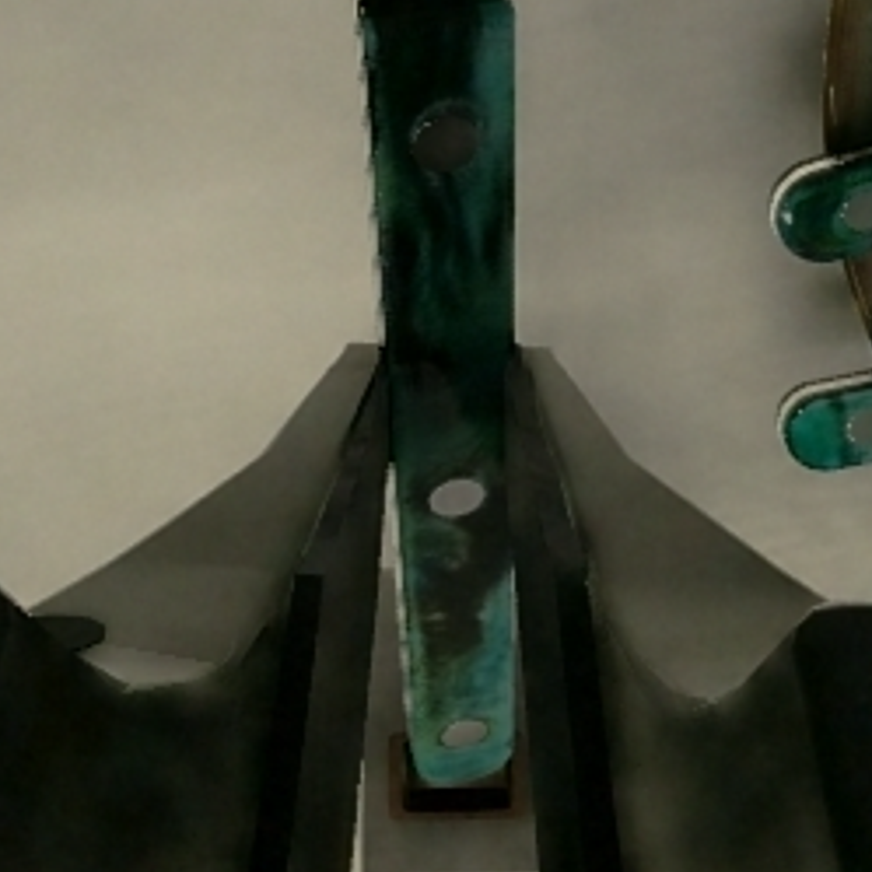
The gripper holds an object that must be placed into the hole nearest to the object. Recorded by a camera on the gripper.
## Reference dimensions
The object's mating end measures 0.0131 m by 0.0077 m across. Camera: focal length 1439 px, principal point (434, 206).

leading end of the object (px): (459, 758)
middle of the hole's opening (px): (456, 774)
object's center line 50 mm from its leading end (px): (451, 524)
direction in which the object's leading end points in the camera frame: [0.03, 0.77, 0.64]
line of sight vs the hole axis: 15.8°
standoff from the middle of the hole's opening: 1 mm
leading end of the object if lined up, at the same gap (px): (456, 772)
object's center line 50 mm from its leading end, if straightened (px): (454, 616)
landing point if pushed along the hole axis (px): (460, 760)

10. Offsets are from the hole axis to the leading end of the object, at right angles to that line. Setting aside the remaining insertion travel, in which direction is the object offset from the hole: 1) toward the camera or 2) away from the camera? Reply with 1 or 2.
2

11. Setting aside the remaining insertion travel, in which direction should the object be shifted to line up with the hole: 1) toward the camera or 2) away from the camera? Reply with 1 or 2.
1

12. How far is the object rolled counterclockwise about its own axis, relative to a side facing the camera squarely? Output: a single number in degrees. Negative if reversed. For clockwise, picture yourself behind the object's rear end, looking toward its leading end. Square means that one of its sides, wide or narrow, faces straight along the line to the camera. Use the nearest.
+10.3

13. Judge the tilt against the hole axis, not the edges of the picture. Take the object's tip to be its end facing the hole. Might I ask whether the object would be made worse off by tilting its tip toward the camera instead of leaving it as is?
Yes

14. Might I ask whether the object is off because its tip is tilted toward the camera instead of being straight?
Yes

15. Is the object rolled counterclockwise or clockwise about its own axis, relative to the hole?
counterclockwise

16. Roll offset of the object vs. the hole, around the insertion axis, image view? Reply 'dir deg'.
ccw 10.7

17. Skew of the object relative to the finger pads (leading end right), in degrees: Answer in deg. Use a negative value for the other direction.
+1.2

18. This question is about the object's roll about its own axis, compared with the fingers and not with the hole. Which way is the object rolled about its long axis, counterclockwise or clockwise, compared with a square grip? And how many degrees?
counterclockwise, 12.7°
